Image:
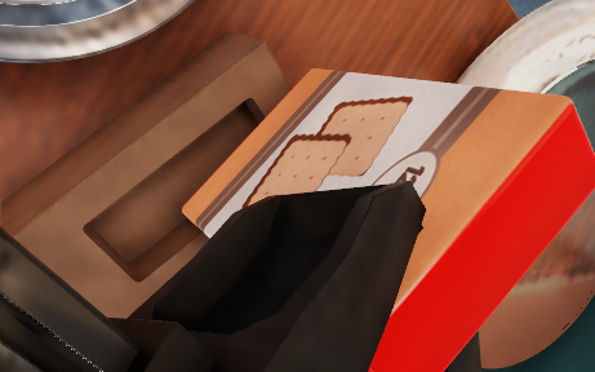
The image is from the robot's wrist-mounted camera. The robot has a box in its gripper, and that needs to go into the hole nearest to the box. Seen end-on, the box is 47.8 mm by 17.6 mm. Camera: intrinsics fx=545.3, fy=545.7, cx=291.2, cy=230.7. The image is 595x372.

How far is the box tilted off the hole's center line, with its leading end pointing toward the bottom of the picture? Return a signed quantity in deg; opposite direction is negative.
6
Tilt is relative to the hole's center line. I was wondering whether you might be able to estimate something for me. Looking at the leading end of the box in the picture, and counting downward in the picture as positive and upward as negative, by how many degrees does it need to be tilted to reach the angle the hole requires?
-6°
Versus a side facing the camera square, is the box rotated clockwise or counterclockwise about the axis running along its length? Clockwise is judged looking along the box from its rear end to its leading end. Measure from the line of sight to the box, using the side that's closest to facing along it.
Clockwise
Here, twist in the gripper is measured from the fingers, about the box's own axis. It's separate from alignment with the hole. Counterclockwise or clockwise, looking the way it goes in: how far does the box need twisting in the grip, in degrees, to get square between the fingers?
clockwise, 6 degrees
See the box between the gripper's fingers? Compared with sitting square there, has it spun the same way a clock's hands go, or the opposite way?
It has spun the opposite way to a clock's hands, by 6°.
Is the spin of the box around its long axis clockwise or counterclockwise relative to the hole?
Counterclockwise
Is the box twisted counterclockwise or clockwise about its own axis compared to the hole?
Counterclockwise
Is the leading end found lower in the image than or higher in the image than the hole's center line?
Higher
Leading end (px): (267, 160)
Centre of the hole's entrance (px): (193, 192)
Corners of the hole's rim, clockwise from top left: (79, 228), (251, 95), (292, 160), (137, 284)
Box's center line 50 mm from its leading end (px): (389, 215)
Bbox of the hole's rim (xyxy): [79, 95, 292, 284]
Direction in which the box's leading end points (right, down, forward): [-0.46, -0.30, 0.83]
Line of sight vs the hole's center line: 26 degrees
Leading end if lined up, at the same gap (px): (197, 198)
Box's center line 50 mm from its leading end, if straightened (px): (377, 243)
